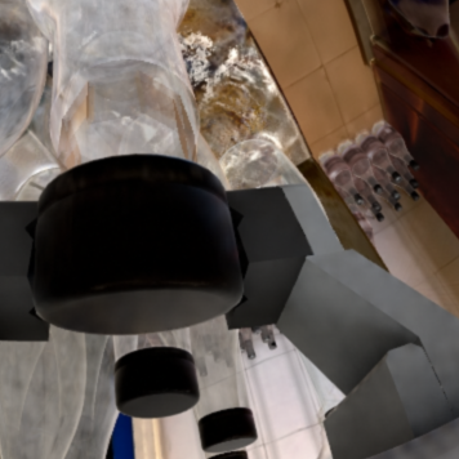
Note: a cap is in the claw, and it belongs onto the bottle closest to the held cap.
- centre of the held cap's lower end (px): (132, 208)
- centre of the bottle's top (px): (130, 169)
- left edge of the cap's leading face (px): (39, 214)
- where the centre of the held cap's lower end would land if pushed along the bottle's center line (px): (129, 183)

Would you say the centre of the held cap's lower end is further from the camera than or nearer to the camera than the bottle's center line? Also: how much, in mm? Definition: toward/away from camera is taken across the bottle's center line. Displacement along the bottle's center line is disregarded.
3.0 mm further

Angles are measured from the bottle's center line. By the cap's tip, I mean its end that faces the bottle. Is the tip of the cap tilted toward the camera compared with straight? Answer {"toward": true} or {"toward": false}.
{"toward": true}

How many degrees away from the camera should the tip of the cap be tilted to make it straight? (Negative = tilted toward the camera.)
19°
